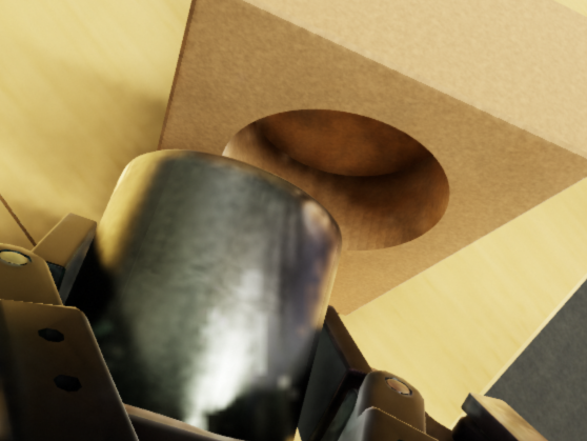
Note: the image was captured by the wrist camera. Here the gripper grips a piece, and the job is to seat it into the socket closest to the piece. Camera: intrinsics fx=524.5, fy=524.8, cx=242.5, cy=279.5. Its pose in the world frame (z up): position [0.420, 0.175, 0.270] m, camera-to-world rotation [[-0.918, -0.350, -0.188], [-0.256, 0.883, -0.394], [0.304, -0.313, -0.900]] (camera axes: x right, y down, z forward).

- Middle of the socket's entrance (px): [328, 192]
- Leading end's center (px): [234, 208]
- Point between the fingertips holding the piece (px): [195, 290]
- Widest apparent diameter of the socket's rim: 231 px
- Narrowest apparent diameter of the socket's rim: 137 px
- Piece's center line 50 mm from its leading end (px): [167, 402]
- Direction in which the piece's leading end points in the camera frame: [0.30, -0.92, 0.24]
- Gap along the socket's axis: 13.4 mm
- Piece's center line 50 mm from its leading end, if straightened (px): [173, 401]
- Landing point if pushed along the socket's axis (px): [247, 165]
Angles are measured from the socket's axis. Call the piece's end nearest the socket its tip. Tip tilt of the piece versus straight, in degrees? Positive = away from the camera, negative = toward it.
-9°
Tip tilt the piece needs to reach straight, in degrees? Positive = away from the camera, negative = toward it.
+9°
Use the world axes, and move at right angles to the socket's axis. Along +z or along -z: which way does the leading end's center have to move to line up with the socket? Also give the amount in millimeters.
+z, 3.2 mm
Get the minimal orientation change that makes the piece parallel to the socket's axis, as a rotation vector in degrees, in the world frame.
[9, 0, 0]
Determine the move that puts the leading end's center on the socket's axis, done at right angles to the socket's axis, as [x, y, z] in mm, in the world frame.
[-22.3, 0.0, 3.2]
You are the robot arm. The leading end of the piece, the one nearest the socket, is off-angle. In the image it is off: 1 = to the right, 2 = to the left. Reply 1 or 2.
1
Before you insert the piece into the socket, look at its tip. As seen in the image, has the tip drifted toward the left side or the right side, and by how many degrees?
The right side, 2 degrees
